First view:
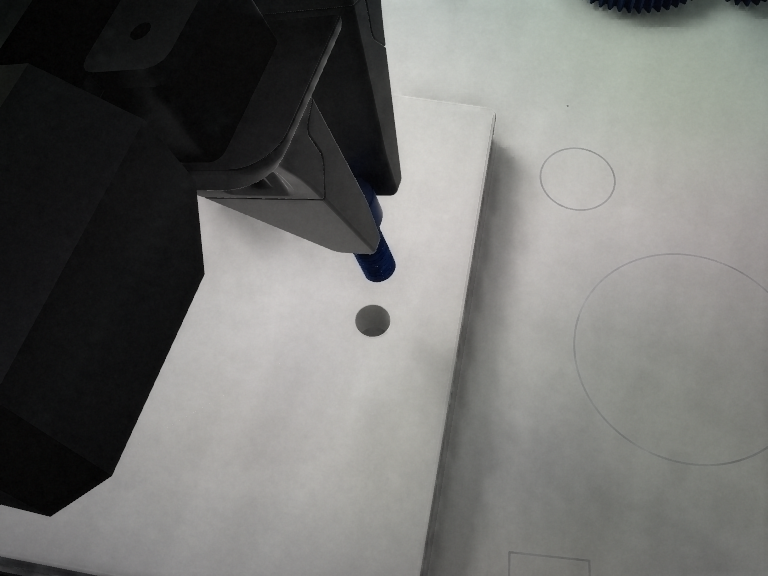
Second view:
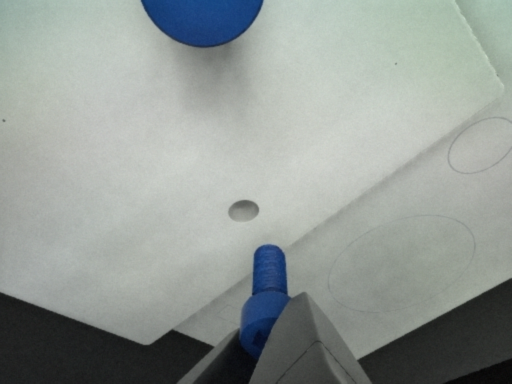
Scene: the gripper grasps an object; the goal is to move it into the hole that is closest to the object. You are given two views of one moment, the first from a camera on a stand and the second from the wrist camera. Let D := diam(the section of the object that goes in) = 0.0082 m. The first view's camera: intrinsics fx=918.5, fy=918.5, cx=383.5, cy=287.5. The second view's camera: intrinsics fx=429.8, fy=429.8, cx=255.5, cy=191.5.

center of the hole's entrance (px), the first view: (372,320)
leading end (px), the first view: (380,268)
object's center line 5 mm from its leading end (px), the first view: (374,257)
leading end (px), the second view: (269,256)
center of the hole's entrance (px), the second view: (243,211)
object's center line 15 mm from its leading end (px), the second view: (270,296)
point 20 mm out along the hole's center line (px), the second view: (252,264)
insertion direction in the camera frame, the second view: [-0.13, -0.65, 0.75]
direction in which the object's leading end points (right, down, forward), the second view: [0.01, -0.47, 0.88]
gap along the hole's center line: 2.01 cm
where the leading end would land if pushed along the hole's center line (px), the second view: (258,204)
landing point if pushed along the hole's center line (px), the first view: (381,304)
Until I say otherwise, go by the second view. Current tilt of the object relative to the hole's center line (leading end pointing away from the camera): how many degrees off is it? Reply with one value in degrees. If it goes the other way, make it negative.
+14
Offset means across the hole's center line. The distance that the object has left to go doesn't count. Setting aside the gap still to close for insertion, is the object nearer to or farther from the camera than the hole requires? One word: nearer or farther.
nearer
